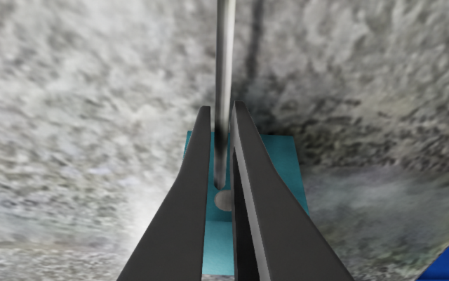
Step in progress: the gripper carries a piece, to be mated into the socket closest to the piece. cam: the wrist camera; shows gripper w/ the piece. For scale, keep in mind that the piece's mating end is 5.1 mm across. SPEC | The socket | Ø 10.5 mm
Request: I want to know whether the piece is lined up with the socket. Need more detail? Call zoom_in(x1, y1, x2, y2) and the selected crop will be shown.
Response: zoom_in(170, 130, 270, 230)
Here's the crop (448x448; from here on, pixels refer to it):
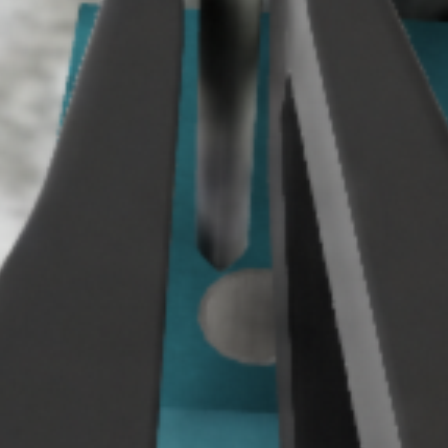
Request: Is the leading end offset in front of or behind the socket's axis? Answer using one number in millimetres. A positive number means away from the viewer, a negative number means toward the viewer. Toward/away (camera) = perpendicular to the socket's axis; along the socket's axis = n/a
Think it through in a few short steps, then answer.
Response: Leading end at (220, 268), socket at (257, 315)
Gap along the axis ≈ 5.2 mm
Pushed straight in, it lands at (218, 301)
Its miss has a component of 11.0 px away from the viewer
Scale that way ≈ 7.95 px/mm
Offset = 11.0 / 7.95 = 1.4 mm
=> 1.4
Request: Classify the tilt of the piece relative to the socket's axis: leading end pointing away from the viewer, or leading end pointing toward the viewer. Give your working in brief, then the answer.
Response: If it were straight, the piece would be seen about 40° from end-on
It's seen about 32° from end-on
Its tail end leans 40 - 32 = 8° toward the viewer, so its leading end points away from the viewer
=> Away
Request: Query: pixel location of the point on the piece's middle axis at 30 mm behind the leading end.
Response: (227, 72)
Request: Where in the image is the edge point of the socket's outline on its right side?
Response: (310, 319)
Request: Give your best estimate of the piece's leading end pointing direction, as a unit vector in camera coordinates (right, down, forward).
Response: [-0.03, 0.66, 0.75]
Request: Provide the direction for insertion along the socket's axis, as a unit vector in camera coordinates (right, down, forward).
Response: [-0.05, 0.75, 0.66]
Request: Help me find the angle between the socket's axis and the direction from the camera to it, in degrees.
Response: 38°
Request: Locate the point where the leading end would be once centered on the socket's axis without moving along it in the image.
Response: (260, 282)
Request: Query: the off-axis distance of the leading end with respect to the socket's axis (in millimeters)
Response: 4.3 mm
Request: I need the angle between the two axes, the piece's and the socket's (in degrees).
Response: 7°
